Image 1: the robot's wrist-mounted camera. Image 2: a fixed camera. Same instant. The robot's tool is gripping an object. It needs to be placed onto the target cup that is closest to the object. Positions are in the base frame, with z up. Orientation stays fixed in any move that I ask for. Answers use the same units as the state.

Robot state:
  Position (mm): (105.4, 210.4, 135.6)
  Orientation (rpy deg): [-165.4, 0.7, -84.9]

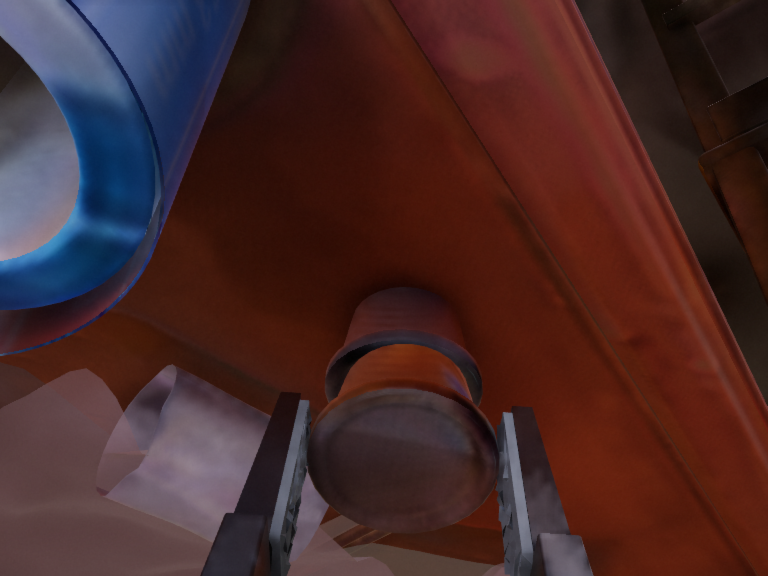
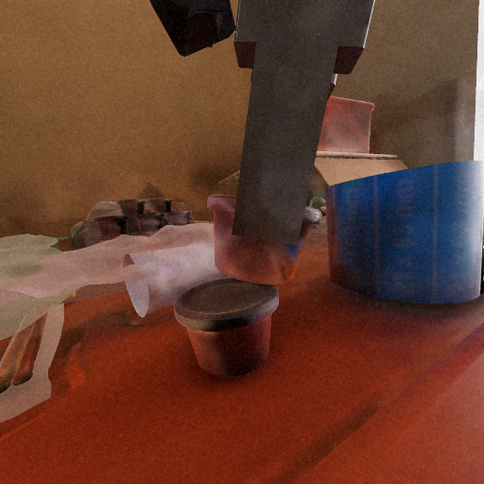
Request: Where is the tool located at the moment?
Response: (105.4, 210.4, 135.6)
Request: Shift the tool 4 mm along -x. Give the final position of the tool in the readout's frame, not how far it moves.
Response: (101.4, 210.4, 135.6)
